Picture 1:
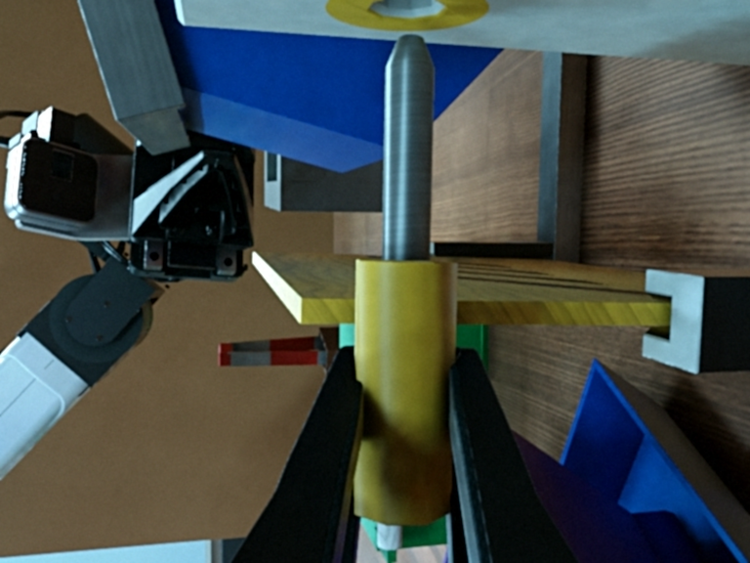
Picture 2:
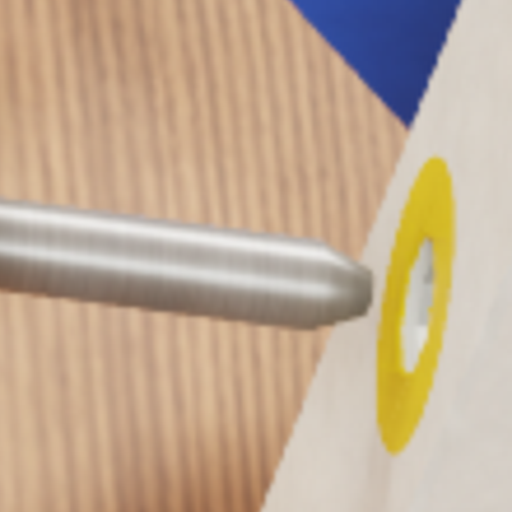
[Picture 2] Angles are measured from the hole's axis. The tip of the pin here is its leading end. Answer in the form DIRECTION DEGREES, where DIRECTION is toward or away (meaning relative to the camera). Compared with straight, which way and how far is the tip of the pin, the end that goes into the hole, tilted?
away 2

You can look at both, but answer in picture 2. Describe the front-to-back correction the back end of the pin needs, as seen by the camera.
Leaning away from the camera

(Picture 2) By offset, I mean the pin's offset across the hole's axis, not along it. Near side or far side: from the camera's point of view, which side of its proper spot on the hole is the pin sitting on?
Far side

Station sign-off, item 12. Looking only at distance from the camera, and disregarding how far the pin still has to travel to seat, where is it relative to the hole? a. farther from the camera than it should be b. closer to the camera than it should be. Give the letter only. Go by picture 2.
a
